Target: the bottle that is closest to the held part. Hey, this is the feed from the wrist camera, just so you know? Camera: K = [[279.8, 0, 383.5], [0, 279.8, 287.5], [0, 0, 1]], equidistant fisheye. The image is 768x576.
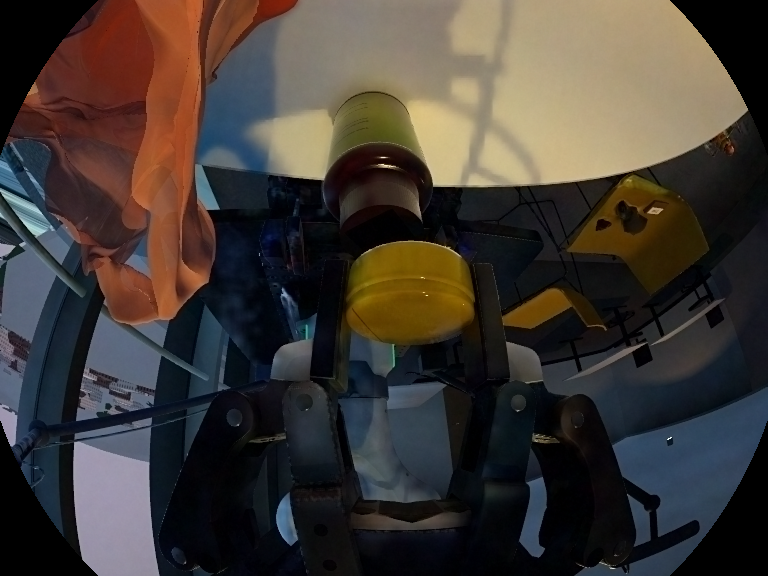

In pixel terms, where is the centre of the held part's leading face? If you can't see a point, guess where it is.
(409,280)

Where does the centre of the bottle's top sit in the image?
(382,236)

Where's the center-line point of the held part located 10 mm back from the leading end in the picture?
(410,307)

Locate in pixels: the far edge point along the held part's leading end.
(411,307)

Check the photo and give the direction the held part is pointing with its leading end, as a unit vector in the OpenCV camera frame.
[0.04, -0.86, 0.51]

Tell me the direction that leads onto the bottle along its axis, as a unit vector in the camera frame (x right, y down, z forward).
[-0.07, -0.85, 0.53]

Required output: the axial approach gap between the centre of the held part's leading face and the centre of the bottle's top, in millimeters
22

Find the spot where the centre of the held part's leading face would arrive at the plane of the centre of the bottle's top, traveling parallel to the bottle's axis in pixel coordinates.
(402,231)

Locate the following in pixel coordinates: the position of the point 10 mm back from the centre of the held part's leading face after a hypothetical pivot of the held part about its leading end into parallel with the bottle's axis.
(413,306)

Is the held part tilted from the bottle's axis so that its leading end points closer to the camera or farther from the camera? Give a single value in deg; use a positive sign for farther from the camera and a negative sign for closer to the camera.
-1

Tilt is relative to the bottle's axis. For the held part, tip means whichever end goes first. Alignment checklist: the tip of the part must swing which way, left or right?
left

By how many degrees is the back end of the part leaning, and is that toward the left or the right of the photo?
6°, toward the left.

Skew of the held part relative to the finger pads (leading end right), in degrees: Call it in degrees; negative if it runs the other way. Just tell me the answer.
+1

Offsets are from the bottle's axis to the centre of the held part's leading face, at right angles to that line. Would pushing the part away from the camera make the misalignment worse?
No

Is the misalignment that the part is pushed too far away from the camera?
No

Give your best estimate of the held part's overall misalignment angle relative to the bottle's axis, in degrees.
6
